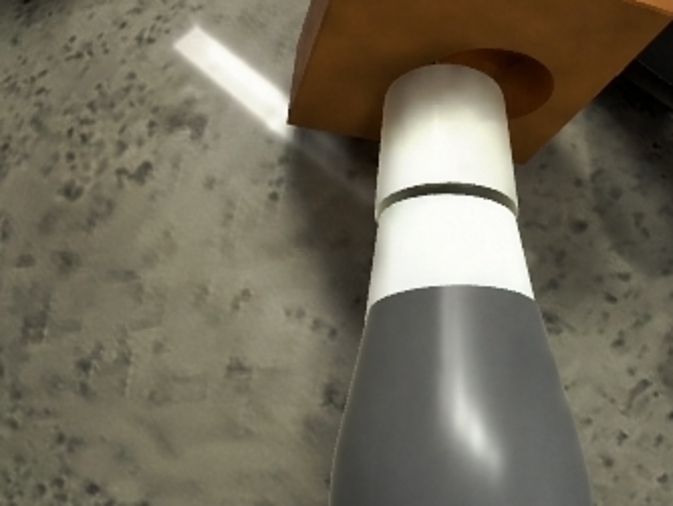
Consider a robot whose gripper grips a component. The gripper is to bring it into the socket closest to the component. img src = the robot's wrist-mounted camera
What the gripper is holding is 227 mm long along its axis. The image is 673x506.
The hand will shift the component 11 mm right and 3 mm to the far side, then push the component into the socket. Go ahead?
Not yet. Tilt the component's back end 4 degrees to the far side, pivoting on its leading end. Then make that move, and push it straight in.
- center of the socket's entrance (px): [485, 88]
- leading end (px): [444, 95]
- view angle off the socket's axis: 57 degrees
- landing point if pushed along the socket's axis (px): [444, 84]
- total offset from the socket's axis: 11 mm
